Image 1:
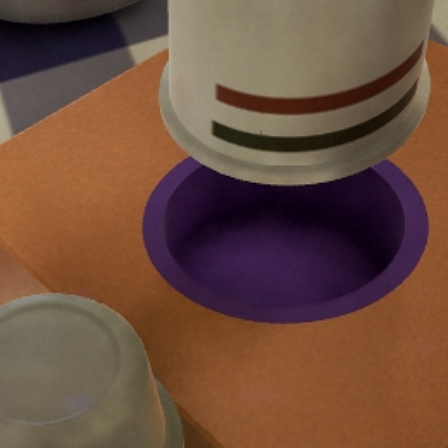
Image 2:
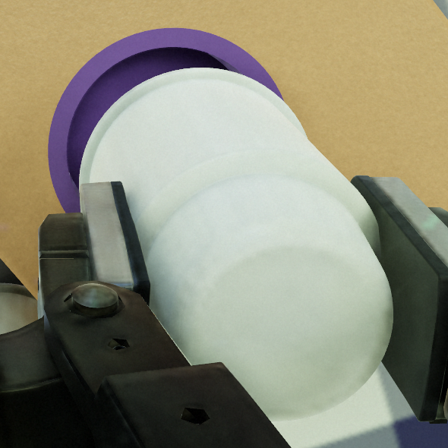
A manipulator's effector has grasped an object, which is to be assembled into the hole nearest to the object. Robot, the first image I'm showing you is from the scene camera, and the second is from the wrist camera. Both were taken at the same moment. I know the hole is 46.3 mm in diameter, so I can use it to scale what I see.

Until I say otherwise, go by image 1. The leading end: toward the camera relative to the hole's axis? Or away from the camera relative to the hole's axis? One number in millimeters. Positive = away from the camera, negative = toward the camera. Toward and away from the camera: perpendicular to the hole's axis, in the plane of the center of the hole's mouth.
-1
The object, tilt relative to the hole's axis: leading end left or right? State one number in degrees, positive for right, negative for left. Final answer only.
-1
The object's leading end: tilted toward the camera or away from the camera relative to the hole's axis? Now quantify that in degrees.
5° away
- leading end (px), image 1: (289, 95)
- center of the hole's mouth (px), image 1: (280, 219)
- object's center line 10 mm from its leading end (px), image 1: (292, 50)
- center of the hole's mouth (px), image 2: (169, 150)
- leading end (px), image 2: (193, 180)
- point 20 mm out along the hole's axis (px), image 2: (184, 166)
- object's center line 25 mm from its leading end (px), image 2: (218, 221)
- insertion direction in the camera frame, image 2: [0.03, -0.20, 0.98]
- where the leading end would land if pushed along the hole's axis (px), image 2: (170, 153)
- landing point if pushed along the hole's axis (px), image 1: (281, 221)
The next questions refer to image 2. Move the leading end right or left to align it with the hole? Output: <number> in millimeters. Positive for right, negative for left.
0
